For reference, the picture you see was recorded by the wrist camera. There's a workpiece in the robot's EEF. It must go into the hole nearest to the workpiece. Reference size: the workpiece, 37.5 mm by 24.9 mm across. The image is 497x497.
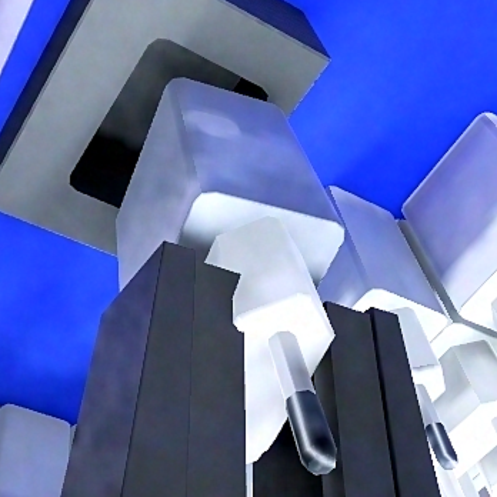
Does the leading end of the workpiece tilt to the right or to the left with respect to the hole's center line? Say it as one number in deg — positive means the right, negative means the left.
-2
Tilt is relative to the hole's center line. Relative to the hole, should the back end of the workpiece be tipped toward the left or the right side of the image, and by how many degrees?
Toward the left side, 2 degrees
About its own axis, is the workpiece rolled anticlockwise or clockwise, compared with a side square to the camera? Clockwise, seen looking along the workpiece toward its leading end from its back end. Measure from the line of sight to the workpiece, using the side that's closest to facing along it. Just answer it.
Clockwise
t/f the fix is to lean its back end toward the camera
false
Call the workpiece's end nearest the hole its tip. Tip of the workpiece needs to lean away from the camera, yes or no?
No
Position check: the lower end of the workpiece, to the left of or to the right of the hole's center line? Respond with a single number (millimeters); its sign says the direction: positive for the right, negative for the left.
5.4
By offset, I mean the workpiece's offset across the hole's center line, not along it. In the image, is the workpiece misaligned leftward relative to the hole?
No
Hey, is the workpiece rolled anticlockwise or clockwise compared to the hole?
Anticlockwise
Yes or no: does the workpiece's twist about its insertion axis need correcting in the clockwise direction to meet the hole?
Yes
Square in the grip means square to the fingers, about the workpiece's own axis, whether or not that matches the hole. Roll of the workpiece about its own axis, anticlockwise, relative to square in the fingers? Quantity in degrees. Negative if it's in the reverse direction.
6
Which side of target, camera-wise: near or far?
Far.
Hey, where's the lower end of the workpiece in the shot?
(196, 169)
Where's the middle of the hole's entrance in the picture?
(166, 140)
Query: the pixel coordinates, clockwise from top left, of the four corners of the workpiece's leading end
(170, 71), (286, 106), (219, 252), (111, 228)
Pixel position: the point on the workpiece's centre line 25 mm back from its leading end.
(214, 240)
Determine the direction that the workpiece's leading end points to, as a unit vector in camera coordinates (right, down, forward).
[-0.12, -0.48, 0.87]
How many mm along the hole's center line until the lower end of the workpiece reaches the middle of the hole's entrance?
9.8 mm
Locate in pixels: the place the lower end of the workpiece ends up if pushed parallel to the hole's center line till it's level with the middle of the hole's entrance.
(192, 144)
